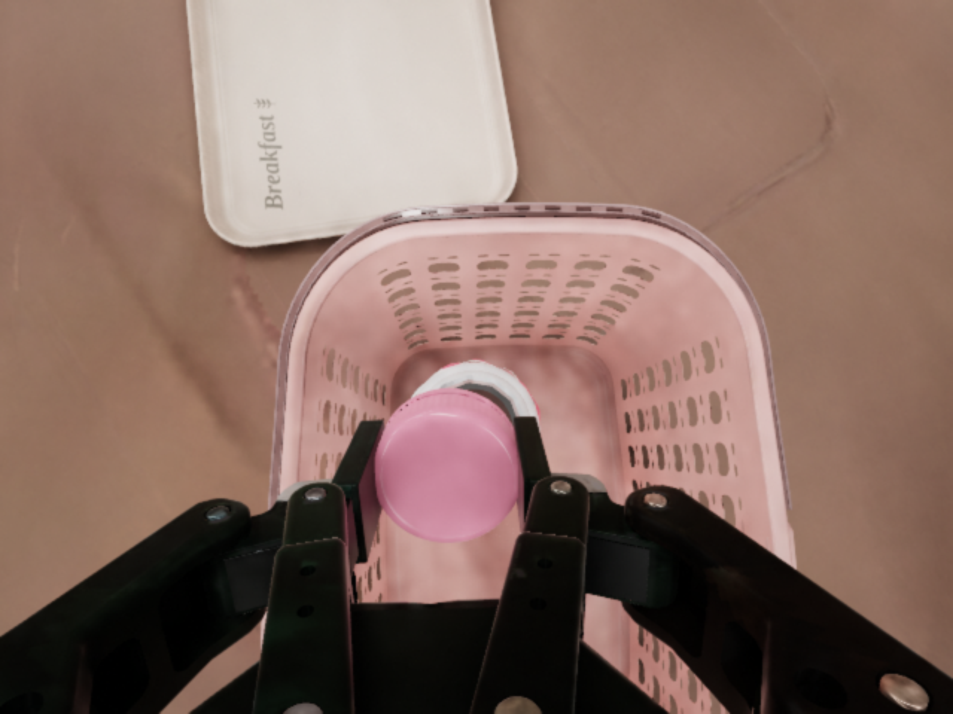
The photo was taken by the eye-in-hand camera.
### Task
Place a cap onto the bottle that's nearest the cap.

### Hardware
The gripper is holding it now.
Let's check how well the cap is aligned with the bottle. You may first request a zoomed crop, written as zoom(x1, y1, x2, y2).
zoom(280, 330, 560, 610)
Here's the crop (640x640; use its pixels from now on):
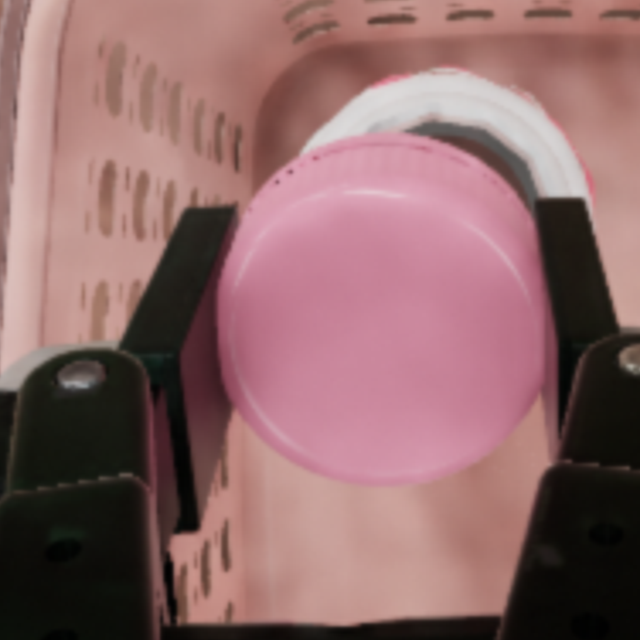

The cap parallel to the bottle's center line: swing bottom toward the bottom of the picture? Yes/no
yes

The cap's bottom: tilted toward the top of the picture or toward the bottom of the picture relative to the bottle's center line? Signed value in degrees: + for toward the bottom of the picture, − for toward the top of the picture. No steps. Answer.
-23.4

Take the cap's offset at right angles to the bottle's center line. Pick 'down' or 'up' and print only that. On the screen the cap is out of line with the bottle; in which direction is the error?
down

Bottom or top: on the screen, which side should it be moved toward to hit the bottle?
top

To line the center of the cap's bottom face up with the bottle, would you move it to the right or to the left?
right

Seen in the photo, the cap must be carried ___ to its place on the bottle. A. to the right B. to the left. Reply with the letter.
A
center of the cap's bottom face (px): (387, 283)
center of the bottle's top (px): (442, 223)
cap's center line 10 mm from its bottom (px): (384, 319)
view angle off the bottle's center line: 0.5°
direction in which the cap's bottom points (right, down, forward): [0.00, -0.27, 0.96]

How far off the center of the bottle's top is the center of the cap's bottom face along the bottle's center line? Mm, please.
Hard to tell from nearly end-on: about 9 to 28 mm. A side view would help.
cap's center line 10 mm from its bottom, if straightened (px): (384, 286)
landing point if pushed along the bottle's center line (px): (393, 278)
